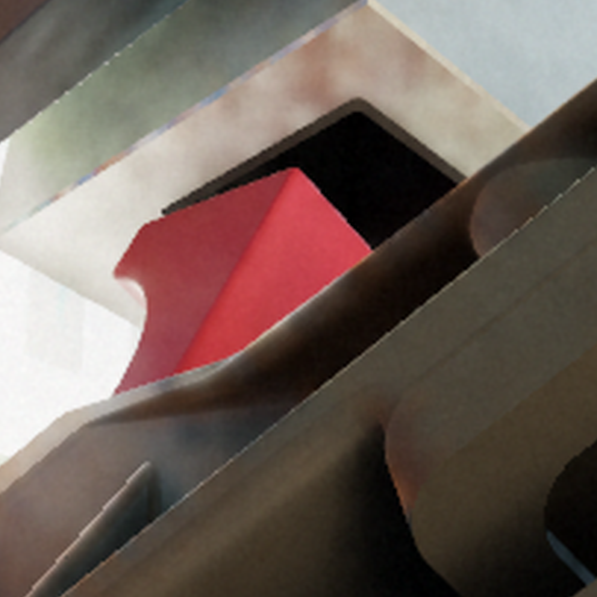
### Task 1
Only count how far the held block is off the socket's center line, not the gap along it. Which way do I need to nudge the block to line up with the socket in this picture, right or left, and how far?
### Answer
Right, 6.7 mm

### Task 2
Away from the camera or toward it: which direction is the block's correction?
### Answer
Away from the camera.

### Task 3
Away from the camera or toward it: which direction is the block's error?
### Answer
Toward the camera.

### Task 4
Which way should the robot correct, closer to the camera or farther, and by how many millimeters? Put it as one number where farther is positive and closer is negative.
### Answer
+2.0 mm

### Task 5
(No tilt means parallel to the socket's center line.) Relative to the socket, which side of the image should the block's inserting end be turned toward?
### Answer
Left

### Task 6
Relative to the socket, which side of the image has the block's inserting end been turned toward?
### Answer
Right

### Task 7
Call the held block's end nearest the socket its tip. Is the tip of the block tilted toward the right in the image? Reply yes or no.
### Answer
yes

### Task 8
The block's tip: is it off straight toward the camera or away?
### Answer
Away, by 4°.
